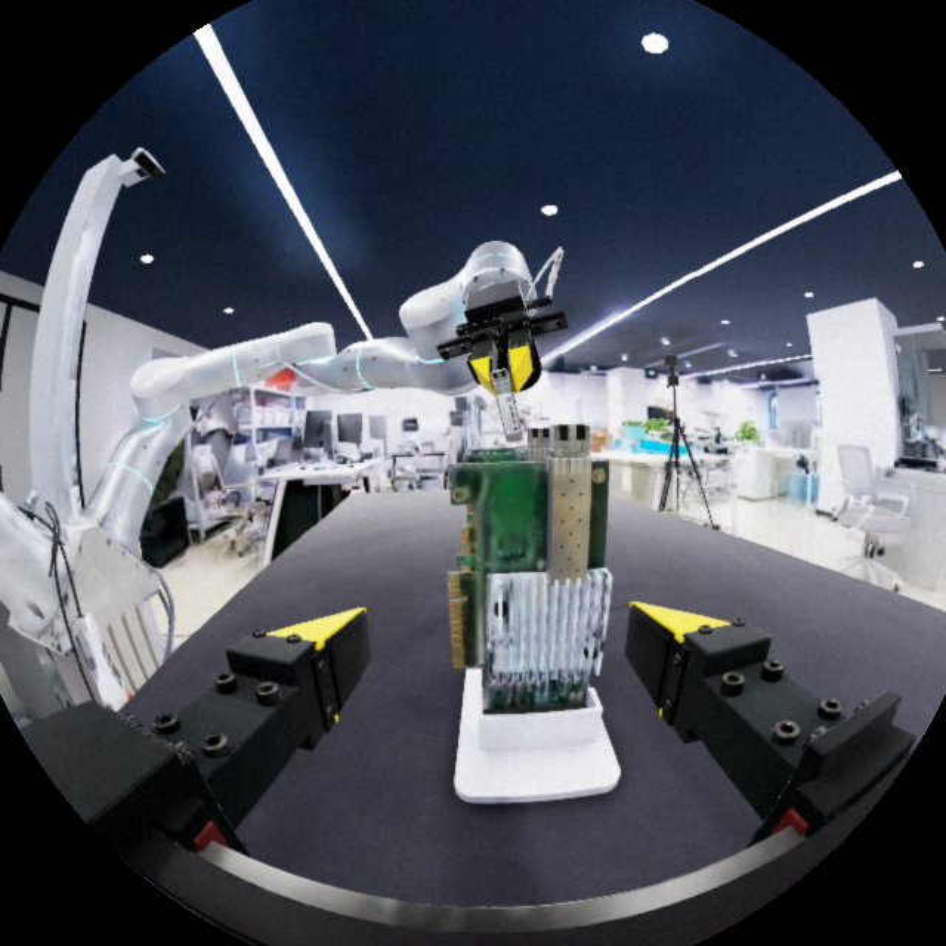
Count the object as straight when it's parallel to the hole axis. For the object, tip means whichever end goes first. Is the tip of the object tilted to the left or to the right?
The tip is tilted to the right.
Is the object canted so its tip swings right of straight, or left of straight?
Right
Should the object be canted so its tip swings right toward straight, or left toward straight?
Left
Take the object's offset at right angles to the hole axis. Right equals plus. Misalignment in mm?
-7.6 mm
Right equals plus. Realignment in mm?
7.6 mm
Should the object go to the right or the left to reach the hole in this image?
The right
